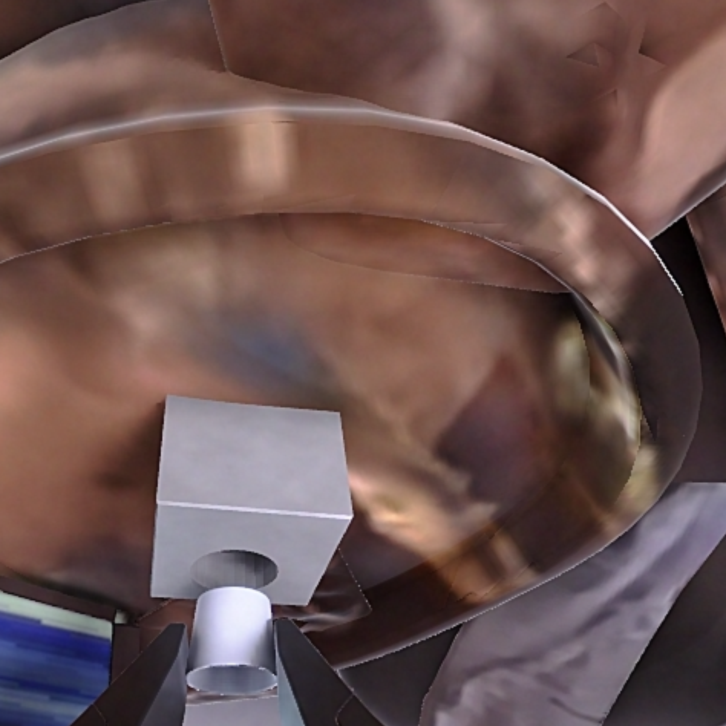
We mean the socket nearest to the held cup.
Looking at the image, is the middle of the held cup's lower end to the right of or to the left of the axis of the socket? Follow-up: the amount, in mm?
0.1 mm left
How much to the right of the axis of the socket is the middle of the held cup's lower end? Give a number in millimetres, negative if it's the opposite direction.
-0.1
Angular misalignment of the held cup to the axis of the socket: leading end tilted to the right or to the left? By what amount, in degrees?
1° right
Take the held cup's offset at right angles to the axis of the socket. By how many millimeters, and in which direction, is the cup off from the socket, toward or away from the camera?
4.1 mm away from the camera
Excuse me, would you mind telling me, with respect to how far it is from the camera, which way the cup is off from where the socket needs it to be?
Too far from the camera
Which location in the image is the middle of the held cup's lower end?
(233, 602)
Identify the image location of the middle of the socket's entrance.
(234, 572)
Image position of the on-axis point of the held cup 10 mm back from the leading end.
(232, 640)
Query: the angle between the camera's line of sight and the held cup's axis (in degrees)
65
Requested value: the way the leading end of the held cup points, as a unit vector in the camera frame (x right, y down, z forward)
[0.00, -0.81, 0.59]
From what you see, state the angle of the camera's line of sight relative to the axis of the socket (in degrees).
62
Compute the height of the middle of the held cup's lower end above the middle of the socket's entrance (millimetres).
6.1
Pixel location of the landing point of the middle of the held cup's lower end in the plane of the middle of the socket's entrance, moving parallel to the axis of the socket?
(233, 580)
